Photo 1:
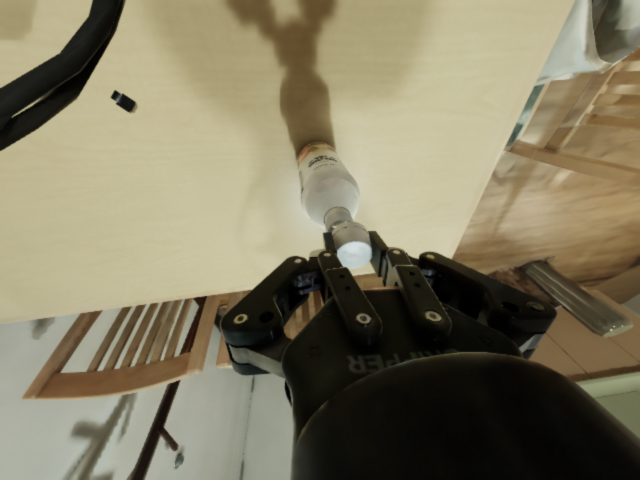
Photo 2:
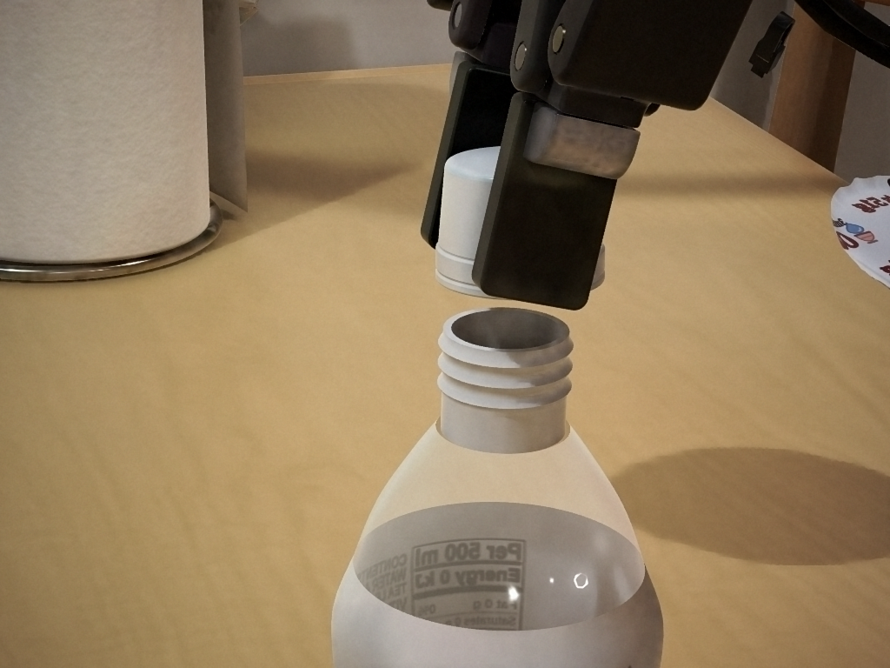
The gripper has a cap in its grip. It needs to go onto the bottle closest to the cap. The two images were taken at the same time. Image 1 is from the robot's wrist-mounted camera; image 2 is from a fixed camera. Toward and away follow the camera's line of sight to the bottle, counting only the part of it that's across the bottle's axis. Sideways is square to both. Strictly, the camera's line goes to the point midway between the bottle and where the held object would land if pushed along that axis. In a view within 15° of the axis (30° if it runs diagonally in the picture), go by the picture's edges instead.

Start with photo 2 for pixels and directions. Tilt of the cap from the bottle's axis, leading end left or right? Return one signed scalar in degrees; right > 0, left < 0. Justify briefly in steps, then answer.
Leading end at (520, 278)
10 mm back along its center line: (520, 228)
If it were straight, that would be at (521, 229)
The difference has a component of 1.2 px left
At about 5.19 px/mm, that's 1.2 / 5.19 = 0.2 mm
Its tail end leans asin(0.2 / 10) = 1° that way, so its leading end points right
Answer: 1

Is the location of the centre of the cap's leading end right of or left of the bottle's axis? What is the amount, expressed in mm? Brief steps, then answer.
Leading end at (520, 278), bottle at (506, 329)
Gap along the axis ≈ 11.8 mm
Pushed straight on, it lands at (518, 335)
Its miss has a component of 12.1 px right
Scale that way ≈ 5.1 px/mm
Offset = 12.1 / 5.1 = 2.4 mm
Answer: Right, 2.4 mm

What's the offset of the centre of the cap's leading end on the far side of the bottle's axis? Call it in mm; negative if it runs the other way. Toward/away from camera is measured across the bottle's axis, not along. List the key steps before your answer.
Photo 2: leading end at (520, 278), bottle at (506, 329)
Photo 1: leading end at (348, 237), bottle at (341, 231)
Let g be the gap along the axis, d the offset away from photo 2's camera, and s the offset to the right in photo 2
s ≈ 2.4 mm
In photo 2 it looks 9.9 mm out along the axis: 0.94 g + 0.35 d = 9.9
In photo 1 it looks 4.1 mm across the axis (right is positive): -0.81 d + 0.59 s = 4.1
Solving: g = 11.8 mm, d = -3.3 mm
Answer: -3.3
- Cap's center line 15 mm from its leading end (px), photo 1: (351, 249)
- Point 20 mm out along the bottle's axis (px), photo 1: (346, 245)
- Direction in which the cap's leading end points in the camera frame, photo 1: [-0.04, -0.62, 0.78]
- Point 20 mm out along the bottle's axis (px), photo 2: (509, 232)
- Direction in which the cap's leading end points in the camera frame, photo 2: [0.00, 0.96, 0.28]
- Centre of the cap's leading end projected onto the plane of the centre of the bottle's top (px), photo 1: (345, 229)

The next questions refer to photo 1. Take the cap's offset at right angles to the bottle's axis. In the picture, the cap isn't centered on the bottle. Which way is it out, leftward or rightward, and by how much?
Rightward, 4.1 mm

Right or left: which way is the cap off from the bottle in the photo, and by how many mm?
Right, 4.1 mm
